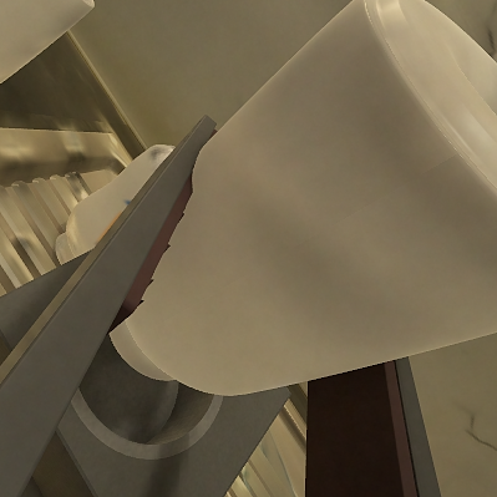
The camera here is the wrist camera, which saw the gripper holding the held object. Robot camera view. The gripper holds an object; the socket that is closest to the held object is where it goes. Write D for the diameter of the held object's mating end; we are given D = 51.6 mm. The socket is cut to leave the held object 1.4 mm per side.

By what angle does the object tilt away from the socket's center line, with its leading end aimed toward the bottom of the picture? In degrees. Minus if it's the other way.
-1.5

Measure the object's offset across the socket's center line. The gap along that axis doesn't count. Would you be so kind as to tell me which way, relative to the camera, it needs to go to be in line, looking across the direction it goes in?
Away from the camera

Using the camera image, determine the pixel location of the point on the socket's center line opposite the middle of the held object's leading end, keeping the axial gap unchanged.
(177, 334)

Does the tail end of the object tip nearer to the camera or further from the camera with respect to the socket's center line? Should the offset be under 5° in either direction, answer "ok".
ok

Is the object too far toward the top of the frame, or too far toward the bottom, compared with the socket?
Too far toward the top

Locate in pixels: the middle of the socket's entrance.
(151, 348)

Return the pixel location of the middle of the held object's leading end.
(159, 315)

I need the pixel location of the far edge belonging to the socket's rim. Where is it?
(204, 314)

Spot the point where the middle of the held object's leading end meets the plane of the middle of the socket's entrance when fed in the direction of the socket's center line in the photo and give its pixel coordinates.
(134, 332)

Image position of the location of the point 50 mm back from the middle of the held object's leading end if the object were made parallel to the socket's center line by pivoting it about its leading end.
(266, 245)

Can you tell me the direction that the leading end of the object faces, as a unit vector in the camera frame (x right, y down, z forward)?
[-0.52, 0.51, 0.68]

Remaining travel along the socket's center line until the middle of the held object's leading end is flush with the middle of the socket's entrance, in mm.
17 mm
